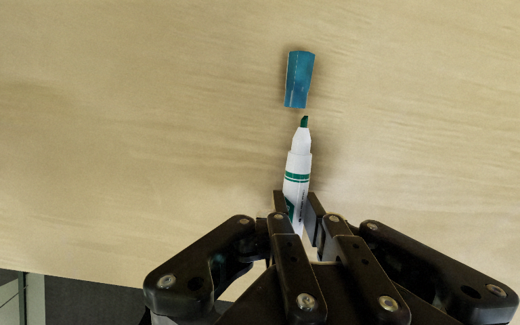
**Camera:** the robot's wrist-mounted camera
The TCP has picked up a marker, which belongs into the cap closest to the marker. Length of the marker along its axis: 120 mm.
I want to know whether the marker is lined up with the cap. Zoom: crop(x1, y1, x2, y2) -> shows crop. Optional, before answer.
crop(250, 80, 350, 180)
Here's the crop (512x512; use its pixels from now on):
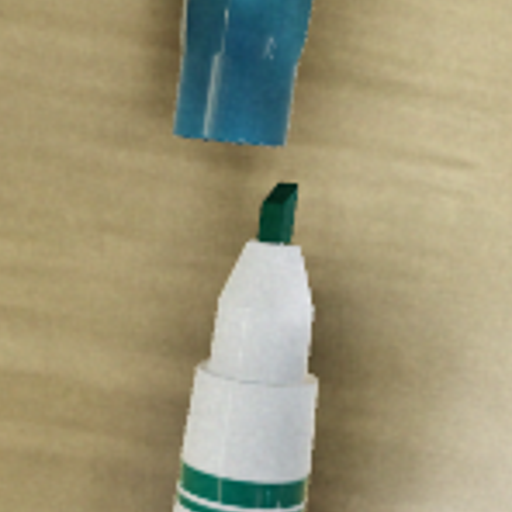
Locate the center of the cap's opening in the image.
(228, 142)
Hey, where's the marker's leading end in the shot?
(284, 182)
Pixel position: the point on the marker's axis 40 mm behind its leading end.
(245, 483)
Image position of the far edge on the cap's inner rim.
(229, 142)
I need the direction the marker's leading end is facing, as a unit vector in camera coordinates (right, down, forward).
[0.09, -0.97, -0.25]
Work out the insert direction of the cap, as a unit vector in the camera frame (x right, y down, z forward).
[0.10, -0.97, -0.23]
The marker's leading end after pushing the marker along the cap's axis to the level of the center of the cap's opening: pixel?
(289, 148)
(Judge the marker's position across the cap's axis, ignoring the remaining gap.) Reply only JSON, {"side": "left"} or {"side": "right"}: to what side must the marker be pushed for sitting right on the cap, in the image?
{"side": "left"}
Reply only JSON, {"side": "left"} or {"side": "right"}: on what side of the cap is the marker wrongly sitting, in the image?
{"side": "right"}
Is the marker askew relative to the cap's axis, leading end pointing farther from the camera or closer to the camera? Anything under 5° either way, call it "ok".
ok
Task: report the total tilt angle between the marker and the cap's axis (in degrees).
1°
